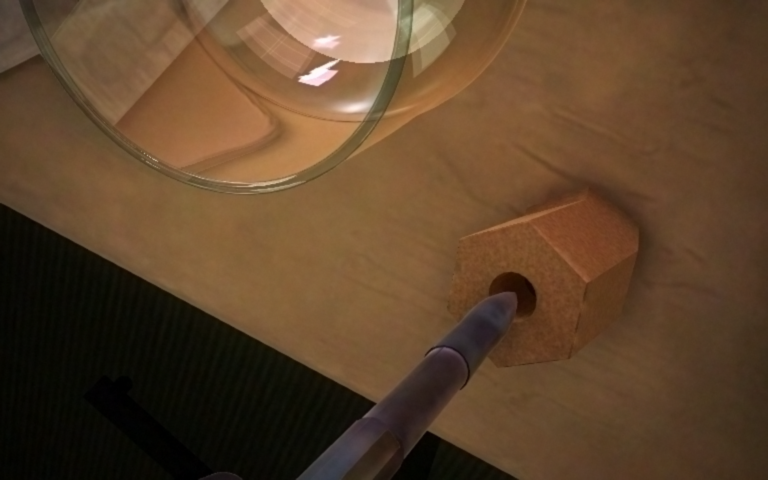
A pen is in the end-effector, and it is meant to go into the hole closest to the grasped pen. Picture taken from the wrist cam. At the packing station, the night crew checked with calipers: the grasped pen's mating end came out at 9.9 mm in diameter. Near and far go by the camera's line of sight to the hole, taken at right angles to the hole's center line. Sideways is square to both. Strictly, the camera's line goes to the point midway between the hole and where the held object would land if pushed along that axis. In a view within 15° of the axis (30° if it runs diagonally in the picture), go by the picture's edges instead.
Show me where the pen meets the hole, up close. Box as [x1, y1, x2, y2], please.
[400, 220, 580, 400]
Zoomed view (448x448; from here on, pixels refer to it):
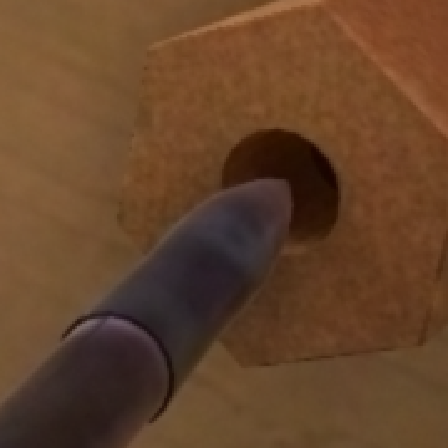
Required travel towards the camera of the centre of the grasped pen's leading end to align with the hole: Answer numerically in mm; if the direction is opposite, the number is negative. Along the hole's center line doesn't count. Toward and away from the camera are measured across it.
-2
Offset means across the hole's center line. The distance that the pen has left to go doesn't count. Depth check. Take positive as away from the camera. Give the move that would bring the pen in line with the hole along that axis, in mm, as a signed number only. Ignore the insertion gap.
+2
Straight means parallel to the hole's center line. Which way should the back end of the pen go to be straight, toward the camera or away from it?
Away from the camera, by 7°.
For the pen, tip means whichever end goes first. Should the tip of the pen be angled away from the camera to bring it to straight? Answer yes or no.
no
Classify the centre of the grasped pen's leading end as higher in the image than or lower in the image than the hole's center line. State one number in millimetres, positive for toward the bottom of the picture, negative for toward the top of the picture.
0
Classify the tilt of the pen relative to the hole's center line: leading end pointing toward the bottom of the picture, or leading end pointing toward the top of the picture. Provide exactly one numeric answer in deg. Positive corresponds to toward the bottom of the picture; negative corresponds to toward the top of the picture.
-7
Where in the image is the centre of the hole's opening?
(279, 192)
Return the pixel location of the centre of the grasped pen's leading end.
(283, 185)
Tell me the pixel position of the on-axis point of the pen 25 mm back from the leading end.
(210, 264)
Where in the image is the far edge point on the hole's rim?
(229, 219)
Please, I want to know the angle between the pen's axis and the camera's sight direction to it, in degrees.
23
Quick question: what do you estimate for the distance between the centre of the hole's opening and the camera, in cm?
18.8 cm
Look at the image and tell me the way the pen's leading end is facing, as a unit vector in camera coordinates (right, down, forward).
[0.42, -0.22, 0.88]
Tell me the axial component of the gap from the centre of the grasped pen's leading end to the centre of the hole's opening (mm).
2
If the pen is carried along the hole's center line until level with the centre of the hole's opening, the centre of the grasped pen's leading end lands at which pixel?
(293, 180)
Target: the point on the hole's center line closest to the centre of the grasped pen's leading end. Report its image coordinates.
(269, 197)
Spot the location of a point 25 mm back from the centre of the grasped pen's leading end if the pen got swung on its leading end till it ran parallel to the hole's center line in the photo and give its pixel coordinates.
(166, 249)
